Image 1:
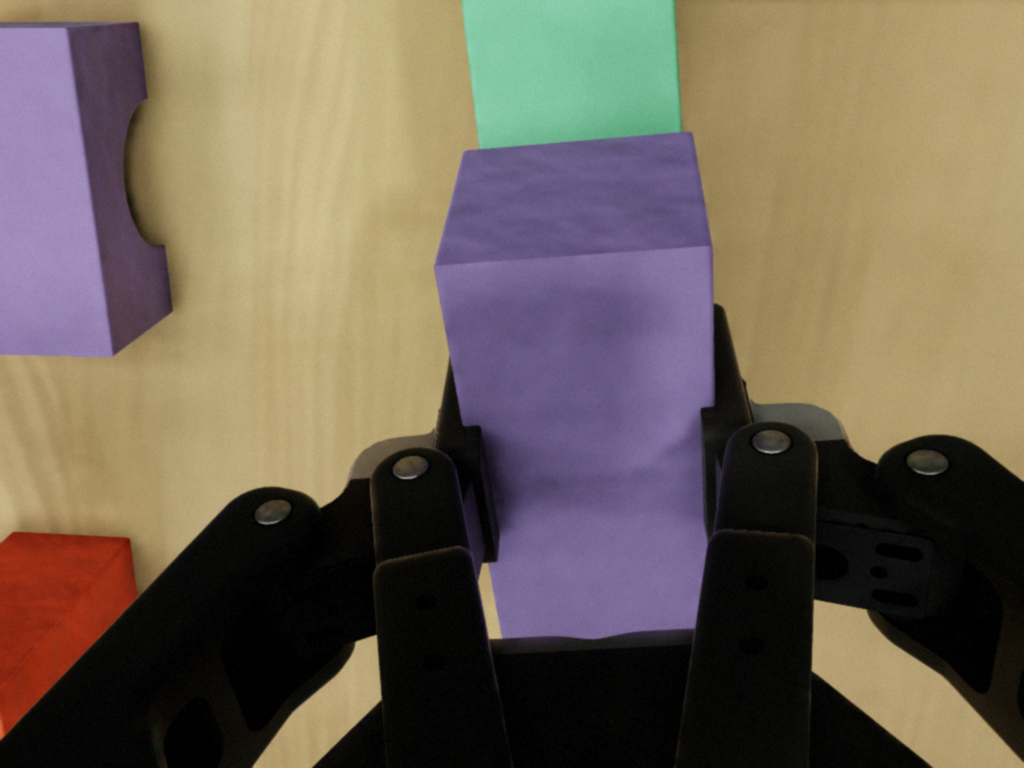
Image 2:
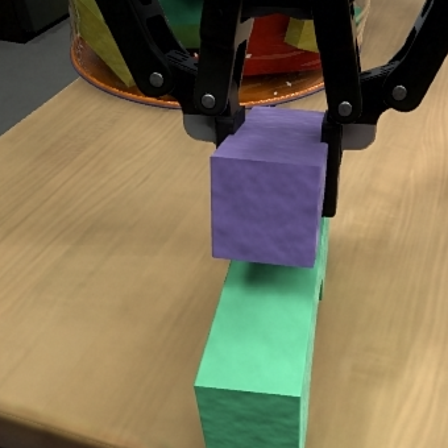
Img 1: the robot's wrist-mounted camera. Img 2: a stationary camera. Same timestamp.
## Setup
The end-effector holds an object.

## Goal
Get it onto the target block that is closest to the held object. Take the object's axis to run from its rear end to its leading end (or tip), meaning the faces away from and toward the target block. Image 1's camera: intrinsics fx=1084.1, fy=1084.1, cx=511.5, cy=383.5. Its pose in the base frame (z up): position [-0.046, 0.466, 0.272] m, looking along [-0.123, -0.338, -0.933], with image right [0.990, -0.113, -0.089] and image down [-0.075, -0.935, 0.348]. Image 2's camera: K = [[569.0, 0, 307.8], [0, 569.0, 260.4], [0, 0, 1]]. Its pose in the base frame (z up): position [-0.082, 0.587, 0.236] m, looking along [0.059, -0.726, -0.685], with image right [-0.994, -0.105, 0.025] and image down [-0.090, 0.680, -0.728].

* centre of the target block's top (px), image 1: (595, 315)
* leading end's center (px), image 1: (593, 336)
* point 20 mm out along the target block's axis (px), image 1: (593, 349)
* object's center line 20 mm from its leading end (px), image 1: (592, 403)
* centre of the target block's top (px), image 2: (278, 244)
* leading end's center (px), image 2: (278, 221)
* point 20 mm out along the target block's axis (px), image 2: (277, 207)
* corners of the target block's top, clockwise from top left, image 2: (263, 147), (334, 153), (302, 397), (191, 386)
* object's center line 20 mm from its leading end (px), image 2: (280, 174)
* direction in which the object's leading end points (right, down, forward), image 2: [-0.06, 0.88, 0.47]
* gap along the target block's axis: 13 mm
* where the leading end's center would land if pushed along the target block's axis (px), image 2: (278, 244)
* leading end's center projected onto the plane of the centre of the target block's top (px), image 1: (594, 316)
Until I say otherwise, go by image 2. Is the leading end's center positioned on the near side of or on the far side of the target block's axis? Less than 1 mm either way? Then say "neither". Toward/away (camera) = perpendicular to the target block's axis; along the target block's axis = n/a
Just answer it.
neither
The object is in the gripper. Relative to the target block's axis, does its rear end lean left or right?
right
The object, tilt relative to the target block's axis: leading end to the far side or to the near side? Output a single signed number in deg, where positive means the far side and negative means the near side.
-15.0
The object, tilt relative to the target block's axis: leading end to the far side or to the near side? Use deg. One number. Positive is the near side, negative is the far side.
15.0
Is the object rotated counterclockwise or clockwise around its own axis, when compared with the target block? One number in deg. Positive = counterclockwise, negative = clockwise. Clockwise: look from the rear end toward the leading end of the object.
-0.9
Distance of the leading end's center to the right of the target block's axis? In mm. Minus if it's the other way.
0
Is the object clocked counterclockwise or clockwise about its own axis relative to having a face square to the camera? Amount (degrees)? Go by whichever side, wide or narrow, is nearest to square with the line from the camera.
clockwise, 7.9°
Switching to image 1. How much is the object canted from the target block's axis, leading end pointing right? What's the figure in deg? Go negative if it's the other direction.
-1.6
